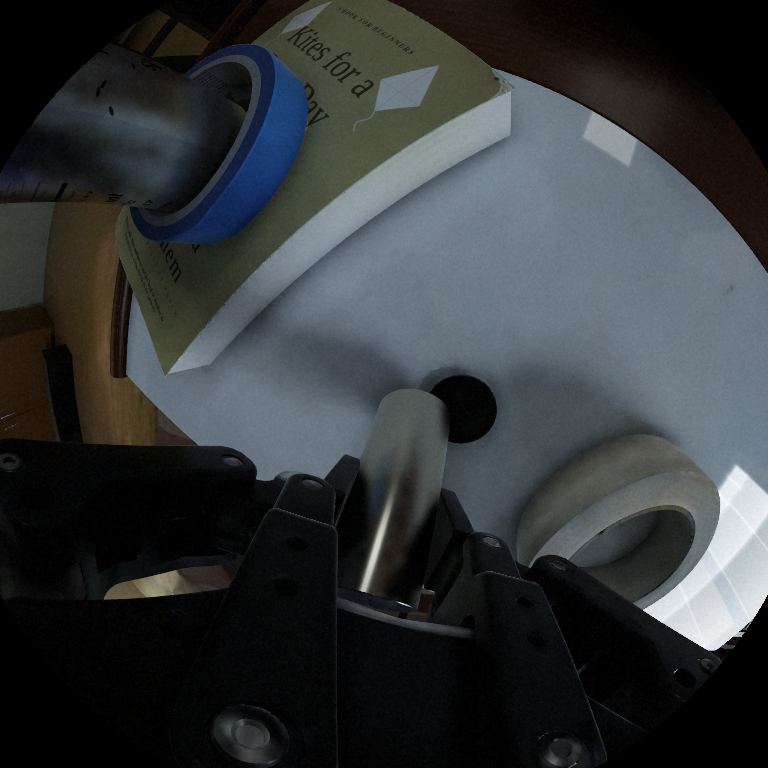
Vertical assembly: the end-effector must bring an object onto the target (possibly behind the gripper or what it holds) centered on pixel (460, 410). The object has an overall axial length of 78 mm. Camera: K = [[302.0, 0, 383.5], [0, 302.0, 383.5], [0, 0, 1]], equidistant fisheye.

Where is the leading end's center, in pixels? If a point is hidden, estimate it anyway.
[414, 416]
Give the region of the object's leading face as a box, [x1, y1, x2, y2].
[379, 388, 450, 439]
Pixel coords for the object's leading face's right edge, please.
[449, 424]
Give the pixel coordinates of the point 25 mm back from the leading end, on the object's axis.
[402, 463]
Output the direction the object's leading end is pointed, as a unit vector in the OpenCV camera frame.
[0.24, -0.64, 0.73]
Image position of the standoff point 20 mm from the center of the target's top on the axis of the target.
[458, 429]
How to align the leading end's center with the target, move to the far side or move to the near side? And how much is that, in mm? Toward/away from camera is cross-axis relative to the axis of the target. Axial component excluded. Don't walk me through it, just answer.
5.2 mm to the near side
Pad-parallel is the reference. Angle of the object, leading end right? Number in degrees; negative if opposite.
-1
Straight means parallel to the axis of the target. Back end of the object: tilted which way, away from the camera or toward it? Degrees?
Away from the camera, 24°
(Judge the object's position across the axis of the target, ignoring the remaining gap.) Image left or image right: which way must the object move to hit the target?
Image right
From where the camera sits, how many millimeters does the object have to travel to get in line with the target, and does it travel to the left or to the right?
19.0 mm, to the right
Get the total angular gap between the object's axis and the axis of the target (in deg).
24
